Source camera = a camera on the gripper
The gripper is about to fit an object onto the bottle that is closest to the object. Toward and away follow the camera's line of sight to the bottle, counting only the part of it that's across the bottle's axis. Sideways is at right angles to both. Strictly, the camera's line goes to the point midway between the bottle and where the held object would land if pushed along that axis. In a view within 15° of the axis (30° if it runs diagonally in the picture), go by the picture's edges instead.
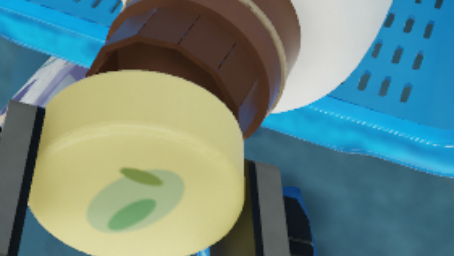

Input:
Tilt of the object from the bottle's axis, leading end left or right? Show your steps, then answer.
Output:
Leading end at [140, 141]
10 mm back along its center line: [136, 181]
If it were straight, that would be at [117, 173]
The difference has a component of 20.4 px right
At about 5.38 px/mm, that's 20.4 / 5.38 = 3.8 mm
Its back end leans asin(3.8 / 10) = 22° that way, so its leading end points left
Answer: Left
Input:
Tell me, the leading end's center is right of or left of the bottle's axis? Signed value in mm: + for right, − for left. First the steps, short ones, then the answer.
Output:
Leading end at [140, 141], bottle at [161, 109]
Gap along the axis ≈ 10.9 mm
Pushed straight on, it lands at [163, 109]
Its miss has a component of 2.0 px right
Scale that way ≈ 4.93 px/mm
Offset = 2.0 / 4.93 = 0.4 mm
Answer: 0.4
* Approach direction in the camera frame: [0.36, -0.57, 0.74]
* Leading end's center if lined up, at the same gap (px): [138, 141]
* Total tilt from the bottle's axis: 23°
